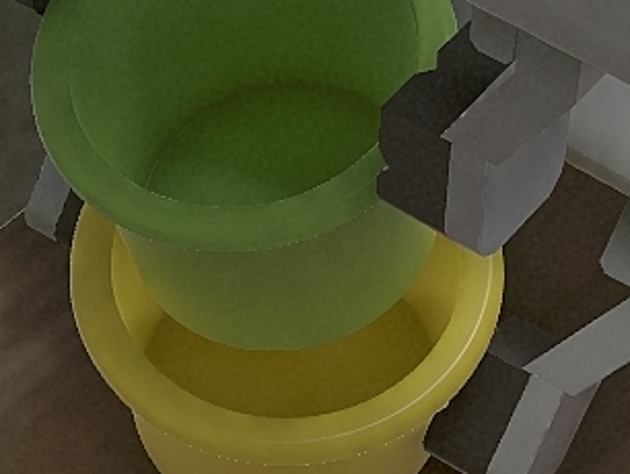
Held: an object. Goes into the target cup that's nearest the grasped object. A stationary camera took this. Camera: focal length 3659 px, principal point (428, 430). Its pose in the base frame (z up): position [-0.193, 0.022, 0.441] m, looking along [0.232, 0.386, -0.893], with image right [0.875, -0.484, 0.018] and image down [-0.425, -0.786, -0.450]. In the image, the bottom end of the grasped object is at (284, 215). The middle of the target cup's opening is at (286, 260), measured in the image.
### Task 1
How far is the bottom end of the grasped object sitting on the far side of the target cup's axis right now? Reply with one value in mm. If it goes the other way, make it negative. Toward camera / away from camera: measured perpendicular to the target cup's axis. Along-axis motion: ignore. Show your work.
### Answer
Bottom at (284, 215), target cup at (286, 260)
Gap along the axis ≈ 4.4 mm
Pushed straight in, it lands at (284, 232)
Its miss has a component of 27.7 px away from the camera
Scale that way ≈ 6.87 px/mm
Offset = 27.7 / 6.87 = 4.0 mm
Answer: 4.0
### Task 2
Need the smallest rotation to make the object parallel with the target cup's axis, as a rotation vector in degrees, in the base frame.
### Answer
[4, 6, 0]
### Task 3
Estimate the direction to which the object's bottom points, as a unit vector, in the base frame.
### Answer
[0.10, -0.07, -0.99]
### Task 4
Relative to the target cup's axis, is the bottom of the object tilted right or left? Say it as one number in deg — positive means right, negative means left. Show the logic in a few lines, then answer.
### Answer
Bottom at (284, 215)
30 mm back along its center line: (250, 86)
If it were straight, that would be at (280, 88)
The difference has a component of 29.7 px left
At about 8.44 px/mm, that's 29.7 / 8.44 = 3.5 mm
Its top leans asin(3.5 / 30) = 7° that way, so its bottom points right
Answer: 7
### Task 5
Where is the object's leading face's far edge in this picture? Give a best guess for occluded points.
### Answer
(280, 82)
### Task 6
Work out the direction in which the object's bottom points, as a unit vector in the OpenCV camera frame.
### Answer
[0.10, 0.46, 0.88]
